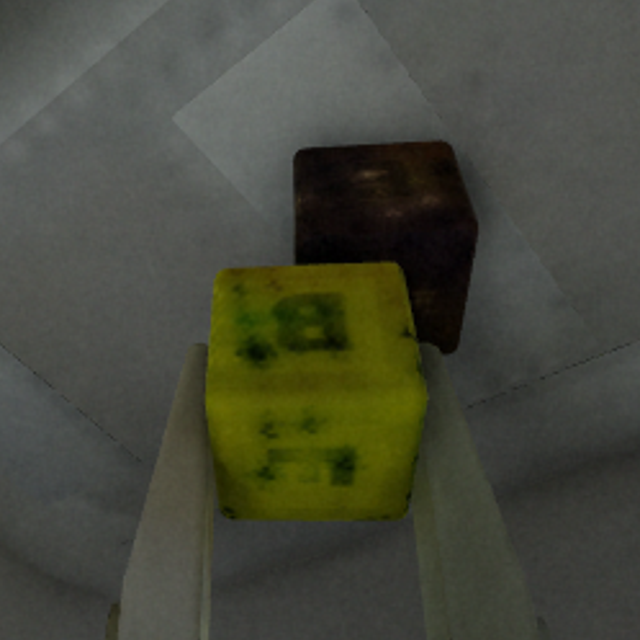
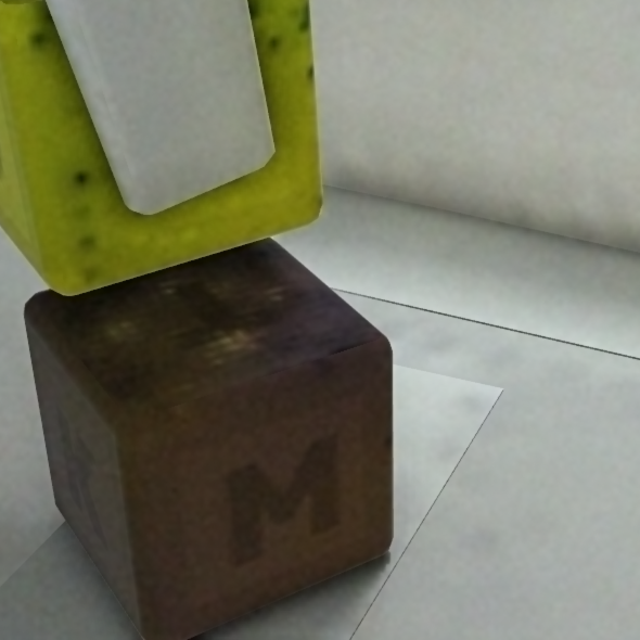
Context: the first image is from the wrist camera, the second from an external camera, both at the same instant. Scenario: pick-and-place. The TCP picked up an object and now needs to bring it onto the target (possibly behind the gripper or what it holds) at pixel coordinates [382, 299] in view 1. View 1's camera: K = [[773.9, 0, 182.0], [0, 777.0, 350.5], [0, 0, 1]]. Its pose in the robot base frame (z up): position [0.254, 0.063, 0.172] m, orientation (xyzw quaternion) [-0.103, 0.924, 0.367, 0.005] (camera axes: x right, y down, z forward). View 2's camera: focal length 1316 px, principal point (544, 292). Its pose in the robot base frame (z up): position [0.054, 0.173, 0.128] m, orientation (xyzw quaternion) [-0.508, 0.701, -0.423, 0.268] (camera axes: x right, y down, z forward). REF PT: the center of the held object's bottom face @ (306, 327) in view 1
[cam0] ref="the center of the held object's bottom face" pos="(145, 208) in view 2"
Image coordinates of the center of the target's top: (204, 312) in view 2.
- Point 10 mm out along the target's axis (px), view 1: (387, 330)
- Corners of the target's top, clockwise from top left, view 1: (299, 234), (480, 227), (456, 358), (300, 361)
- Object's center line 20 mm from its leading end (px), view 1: (310, 399)
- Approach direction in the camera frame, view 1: [0.09, -0.68, 0.73]
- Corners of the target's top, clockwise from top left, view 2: (20, 290), (266, 226), (393, 335), (124, 423)
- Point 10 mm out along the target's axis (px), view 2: (198, 244)
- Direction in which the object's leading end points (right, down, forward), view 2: [-0.03, 0.85, 0.52]
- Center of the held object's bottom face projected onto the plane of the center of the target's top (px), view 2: (151, 261)
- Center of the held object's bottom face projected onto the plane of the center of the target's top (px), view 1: (305, 303)
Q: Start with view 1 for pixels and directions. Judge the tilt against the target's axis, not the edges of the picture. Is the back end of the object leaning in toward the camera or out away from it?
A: away
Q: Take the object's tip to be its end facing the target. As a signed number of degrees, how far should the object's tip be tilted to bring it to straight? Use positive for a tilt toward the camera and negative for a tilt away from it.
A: -2.3°
